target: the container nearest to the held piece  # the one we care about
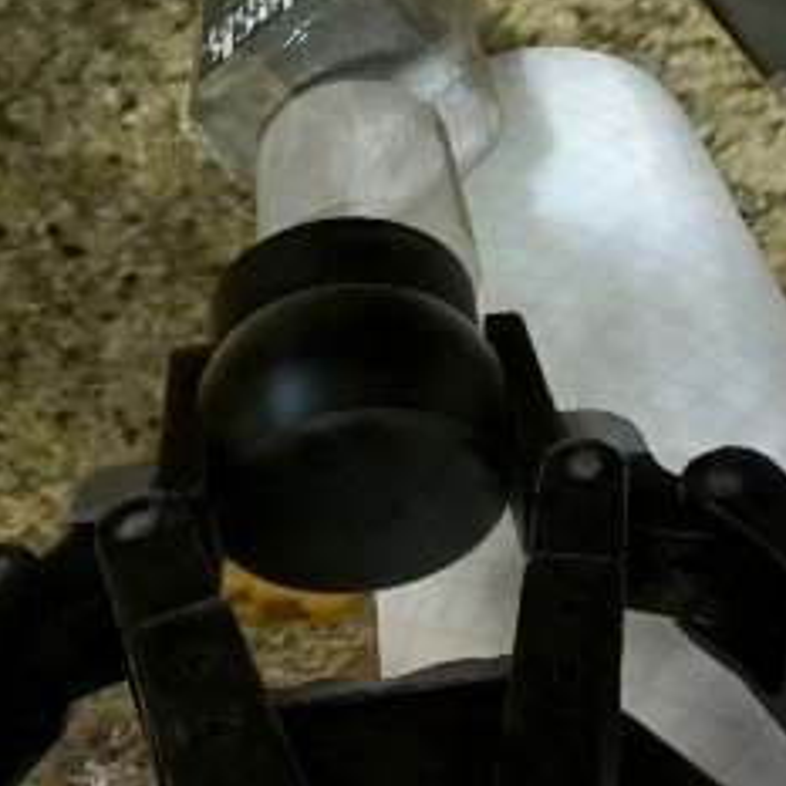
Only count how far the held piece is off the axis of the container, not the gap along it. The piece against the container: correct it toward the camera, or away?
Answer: away
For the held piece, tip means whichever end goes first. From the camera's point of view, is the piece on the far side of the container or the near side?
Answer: The near side
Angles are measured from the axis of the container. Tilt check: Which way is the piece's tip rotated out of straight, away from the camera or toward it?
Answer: The tip is rotated 5° toward the camera.
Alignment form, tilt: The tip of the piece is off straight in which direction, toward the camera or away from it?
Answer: The tip is off straight by 5° toward the camera.
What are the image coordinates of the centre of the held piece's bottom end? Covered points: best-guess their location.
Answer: [343, 315]
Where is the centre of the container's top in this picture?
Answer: [371, 287]
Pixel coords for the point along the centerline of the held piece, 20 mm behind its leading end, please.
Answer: [352, 402]
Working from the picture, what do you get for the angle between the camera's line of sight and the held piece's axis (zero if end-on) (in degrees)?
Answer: 46
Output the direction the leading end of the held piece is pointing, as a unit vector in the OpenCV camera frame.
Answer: [-0.16, -0.65, 0.75]
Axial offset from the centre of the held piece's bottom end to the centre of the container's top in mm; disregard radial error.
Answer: 9.3 mm
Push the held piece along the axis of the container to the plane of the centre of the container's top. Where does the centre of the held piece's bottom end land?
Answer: [340, 281]
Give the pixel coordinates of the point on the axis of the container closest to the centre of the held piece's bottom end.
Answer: [376, 320]
